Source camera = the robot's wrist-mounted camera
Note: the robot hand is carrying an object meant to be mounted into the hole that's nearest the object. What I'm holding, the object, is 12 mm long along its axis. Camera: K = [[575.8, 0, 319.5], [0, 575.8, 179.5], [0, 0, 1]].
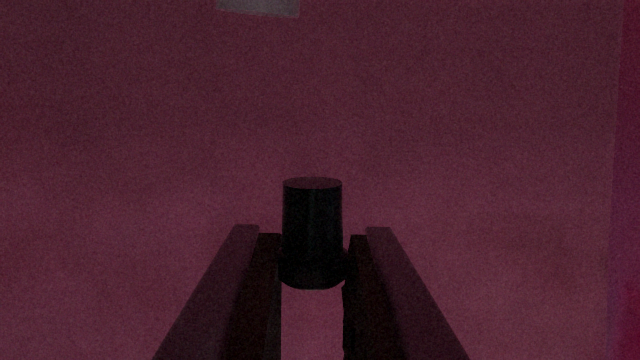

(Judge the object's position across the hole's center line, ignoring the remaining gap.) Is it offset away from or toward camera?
Toward

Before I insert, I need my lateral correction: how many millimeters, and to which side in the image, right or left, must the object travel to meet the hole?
8 mm, left

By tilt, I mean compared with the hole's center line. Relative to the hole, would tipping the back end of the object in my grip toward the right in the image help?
No
